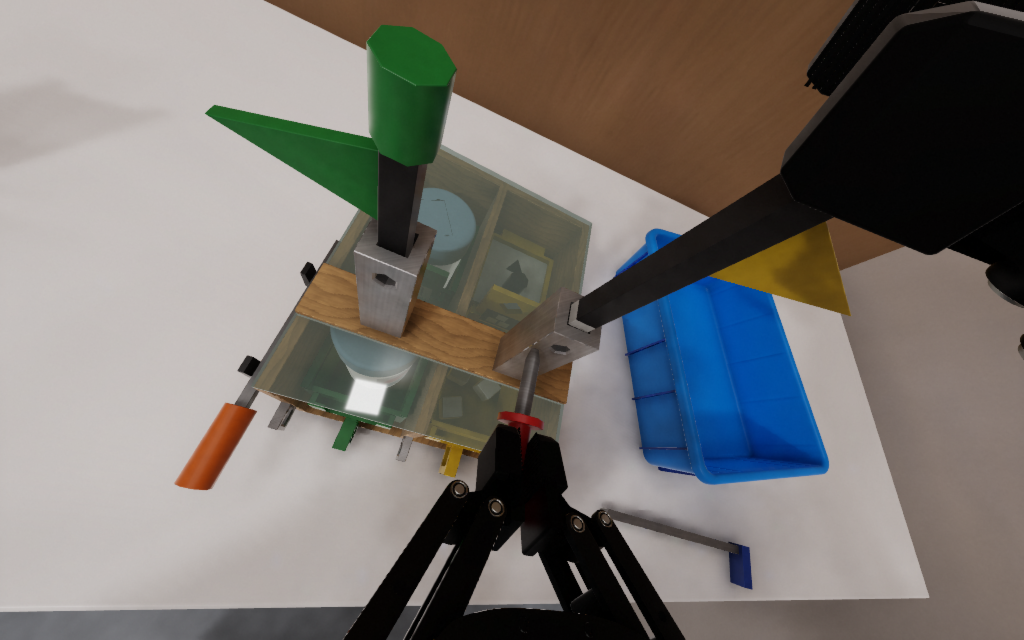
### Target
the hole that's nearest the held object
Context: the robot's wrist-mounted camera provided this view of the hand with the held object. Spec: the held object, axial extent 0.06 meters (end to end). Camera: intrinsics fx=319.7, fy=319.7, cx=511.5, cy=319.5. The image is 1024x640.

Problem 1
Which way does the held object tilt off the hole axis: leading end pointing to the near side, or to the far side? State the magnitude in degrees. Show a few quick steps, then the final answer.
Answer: Leading end at (534, 349)
30 mm back along its center line: (519, 425)
If it were straight, that would be at (519, 424)
The difference has a component of 0.6 px to the far side
At about 0.46 px/mm, that's 0.6 / 0.46 = 1.3 mm
Its tail end leans asin(1.3 / 30) = 2° that way, so its leading end points to the near side
=> 2° to the near side
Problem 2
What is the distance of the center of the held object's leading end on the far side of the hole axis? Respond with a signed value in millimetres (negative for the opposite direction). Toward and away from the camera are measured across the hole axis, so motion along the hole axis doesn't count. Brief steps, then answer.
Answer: Leading end at (534, 349), hole at (560, 349)
Gap along the axis ≈ 1.4 mm
Pushed straight in, it lands at (535, 346)
Its miss has a component of 1.4 px to the far side
Scale that way ≈ 0.96 px/mm
Offset = 1.4 / 0.96 = 1.5 mm
=> +1.5
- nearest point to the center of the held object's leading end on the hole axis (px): (559, 352)
